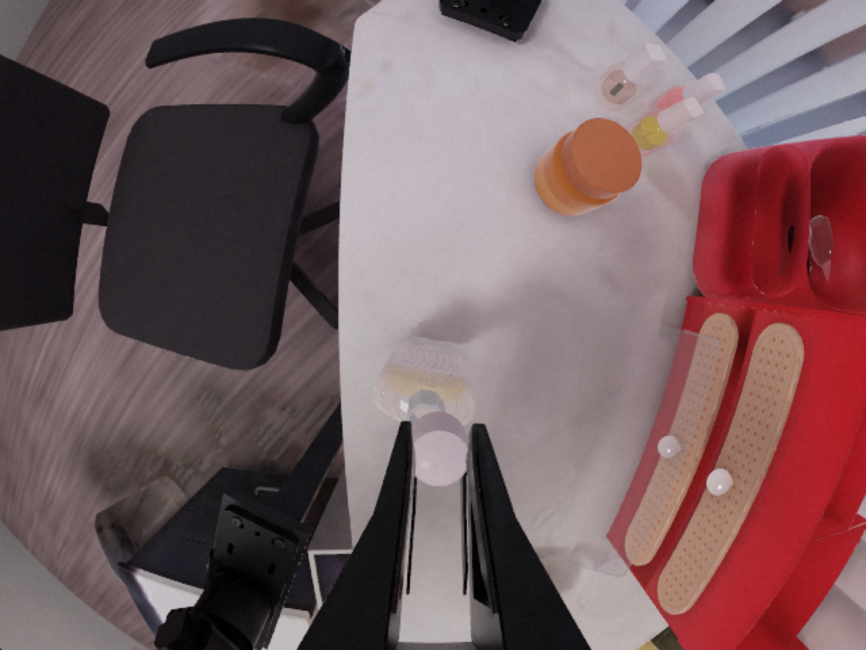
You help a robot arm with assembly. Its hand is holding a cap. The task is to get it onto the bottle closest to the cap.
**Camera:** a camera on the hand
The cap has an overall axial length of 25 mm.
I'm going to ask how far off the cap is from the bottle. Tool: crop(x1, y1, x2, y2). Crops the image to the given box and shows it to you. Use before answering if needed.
crop(360, 370, 500, 510)
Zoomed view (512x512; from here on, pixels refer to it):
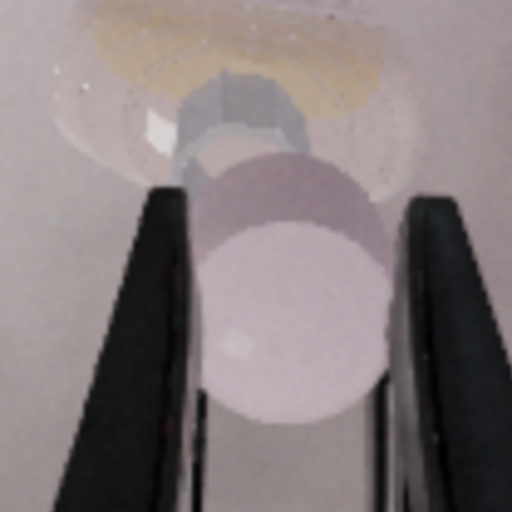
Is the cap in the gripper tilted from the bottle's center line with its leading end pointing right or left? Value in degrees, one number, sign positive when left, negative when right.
0
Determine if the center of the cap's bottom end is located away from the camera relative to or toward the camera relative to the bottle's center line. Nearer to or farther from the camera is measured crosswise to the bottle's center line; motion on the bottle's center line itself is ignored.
Away
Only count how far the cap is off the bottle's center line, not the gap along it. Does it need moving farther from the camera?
No.
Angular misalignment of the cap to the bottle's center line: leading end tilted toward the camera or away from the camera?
Away
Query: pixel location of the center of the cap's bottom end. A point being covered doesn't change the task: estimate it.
x=283, y=251
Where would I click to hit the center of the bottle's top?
x=238, y=191
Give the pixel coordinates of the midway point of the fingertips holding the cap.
x=289, y=234
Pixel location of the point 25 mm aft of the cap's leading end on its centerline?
x=289, y=332
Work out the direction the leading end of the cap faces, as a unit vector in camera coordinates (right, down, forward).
[-0.01, 0.01, 1.00]
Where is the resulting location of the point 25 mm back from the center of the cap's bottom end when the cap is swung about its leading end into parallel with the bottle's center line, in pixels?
x=291, y=367
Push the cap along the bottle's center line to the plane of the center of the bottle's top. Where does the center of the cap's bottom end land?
x=280, y=208
